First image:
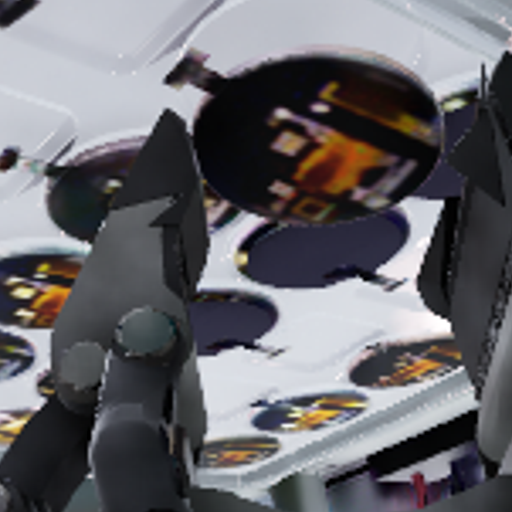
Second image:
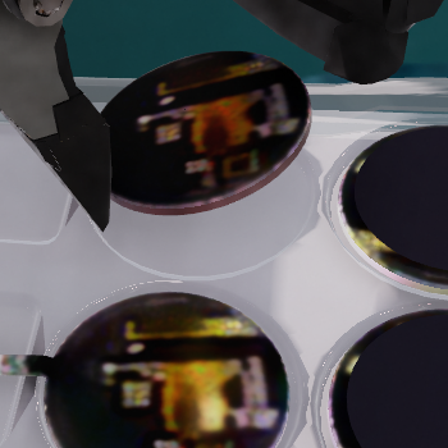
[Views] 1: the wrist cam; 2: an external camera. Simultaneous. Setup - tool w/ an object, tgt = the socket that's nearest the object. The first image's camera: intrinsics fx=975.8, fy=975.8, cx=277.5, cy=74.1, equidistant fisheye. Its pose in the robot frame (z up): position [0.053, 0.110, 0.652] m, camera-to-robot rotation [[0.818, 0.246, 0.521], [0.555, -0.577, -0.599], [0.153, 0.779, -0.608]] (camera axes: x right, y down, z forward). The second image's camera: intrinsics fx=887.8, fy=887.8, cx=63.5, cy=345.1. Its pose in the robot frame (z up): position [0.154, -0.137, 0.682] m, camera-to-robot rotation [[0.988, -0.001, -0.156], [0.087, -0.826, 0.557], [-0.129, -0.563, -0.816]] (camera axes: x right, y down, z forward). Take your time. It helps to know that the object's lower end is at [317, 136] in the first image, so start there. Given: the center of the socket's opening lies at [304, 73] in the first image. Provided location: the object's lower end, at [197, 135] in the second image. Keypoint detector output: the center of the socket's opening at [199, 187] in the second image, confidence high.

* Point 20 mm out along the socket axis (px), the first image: [323, 160]
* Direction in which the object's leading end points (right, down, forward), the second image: [0.32, 0.58, 0.75]
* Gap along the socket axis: 0.0149 m
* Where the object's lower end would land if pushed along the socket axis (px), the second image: [197, 186]
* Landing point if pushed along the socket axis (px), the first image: [303, 72]

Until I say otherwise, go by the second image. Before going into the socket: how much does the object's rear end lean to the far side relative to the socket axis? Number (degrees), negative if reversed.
+2

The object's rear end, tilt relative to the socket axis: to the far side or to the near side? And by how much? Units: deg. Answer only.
2° to the far side
